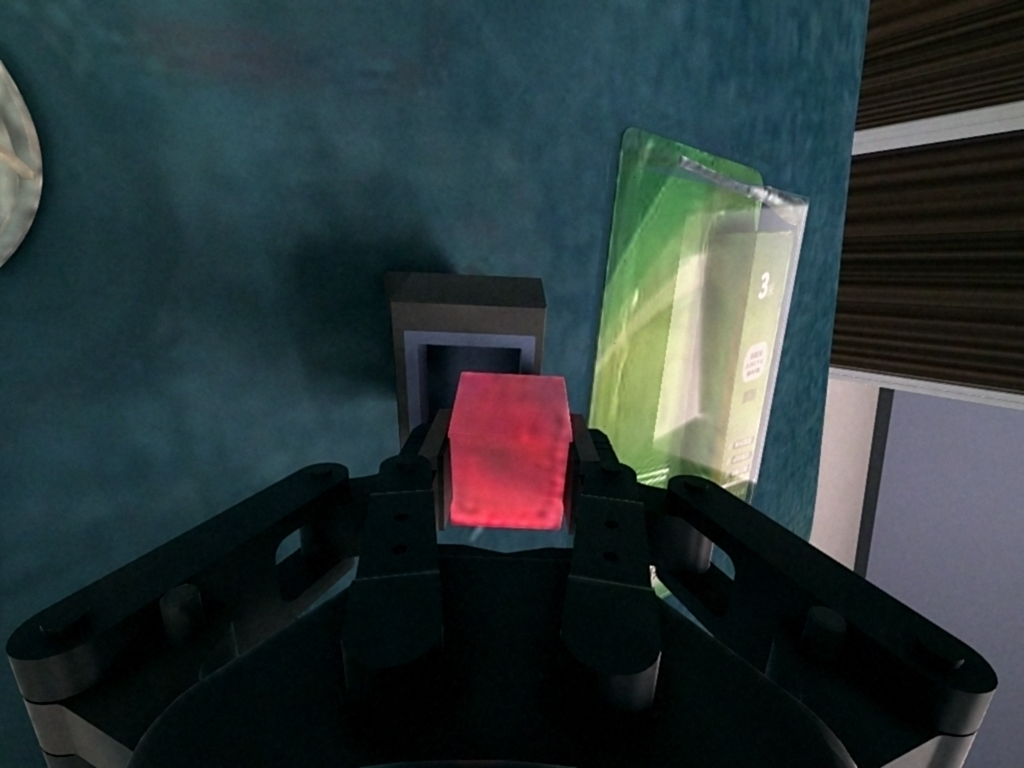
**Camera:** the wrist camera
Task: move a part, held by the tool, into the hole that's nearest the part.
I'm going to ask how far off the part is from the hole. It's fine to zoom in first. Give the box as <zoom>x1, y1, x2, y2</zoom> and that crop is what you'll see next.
<zoom>400, 260, 700, 560</zoom>
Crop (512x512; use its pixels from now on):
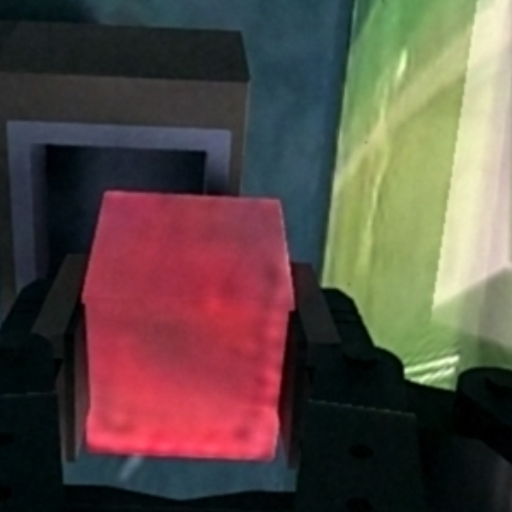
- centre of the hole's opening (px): (118, 230)
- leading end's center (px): (188, 269)
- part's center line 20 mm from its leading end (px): (186, 331)
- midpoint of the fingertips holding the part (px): (186, 318)
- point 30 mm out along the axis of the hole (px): (103, 307)
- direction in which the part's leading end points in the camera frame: [0.02, -0.52, 0.85]
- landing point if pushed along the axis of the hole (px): (189, 257)
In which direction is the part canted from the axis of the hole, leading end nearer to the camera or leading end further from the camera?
nearer
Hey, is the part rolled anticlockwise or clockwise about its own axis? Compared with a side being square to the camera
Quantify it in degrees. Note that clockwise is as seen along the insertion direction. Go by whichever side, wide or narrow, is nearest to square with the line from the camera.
0.5° clockwise
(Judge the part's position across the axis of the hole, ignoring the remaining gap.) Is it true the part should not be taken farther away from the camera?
Yes
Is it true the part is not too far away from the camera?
No
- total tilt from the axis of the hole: 5.6°
